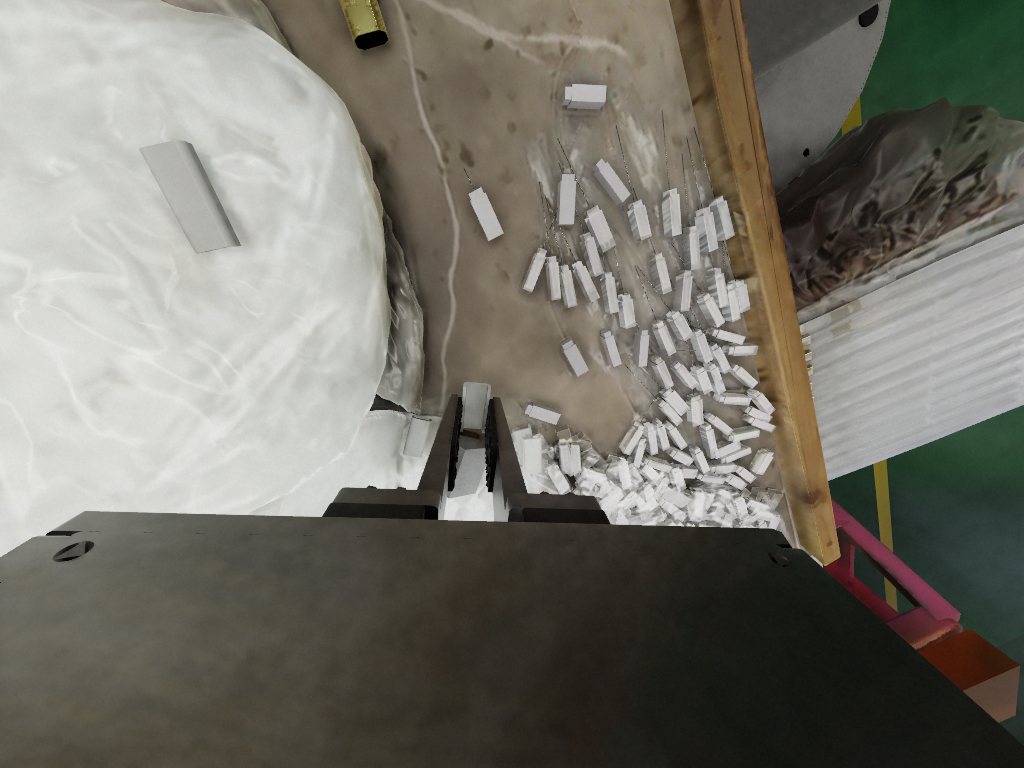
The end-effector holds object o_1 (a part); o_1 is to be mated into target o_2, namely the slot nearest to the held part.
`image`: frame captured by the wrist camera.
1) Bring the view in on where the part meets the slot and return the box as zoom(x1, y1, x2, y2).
zoom(420, 370, 520, 470)
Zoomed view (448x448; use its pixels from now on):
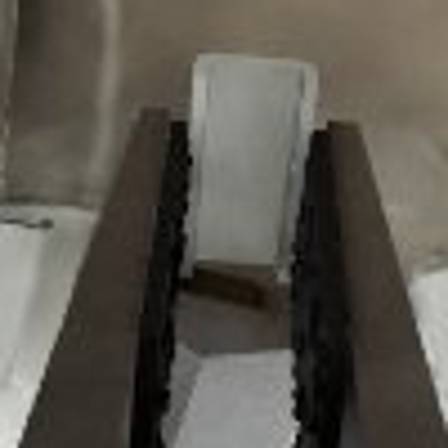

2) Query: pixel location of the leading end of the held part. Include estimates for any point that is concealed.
(235, 266)

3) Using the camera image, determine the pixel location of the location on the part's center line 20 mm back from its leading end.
(248, 145)

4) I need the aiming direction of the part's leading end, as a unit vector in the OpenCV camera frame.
[-0.15, 0.81, 0.57]

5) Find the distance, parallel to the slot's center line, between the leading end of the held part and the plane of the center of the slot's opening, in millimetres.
4.7 mm

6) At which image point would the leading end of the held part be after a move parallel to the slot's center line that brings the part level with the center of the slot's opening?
(224, 297)

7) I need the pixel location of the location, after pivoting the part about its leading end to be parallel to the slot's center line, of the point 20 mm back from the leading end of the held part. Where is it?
(282, 129)

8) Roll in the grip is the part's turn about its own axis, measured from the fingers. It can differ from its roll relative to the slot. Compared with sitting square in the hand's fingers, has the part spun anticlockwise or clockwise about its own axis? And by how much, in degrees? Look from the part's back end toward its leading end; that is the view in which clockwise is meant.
0.0°

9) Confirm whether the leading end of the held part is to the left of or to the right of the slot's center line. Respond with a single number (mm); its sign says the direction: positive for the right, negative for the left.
2.9

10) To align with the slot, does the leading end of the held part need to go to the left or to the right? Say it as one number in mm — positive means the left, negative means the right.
2.9

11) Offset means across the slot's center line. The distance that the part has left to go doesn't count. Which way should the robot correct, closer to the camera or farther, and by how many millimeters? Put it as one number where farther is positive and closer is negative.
+2.2 mm

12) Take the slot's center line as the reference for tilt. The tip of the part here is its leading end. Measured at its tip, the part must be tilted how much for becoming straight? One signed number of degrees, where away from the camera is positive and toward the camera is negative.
-17.0°

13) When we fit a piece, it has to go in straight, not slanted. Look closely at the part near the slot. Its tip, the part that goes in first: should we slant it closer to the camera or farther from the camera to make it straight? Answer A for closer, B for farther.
A

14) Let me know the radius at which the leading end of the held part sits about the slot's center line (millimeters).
3.6
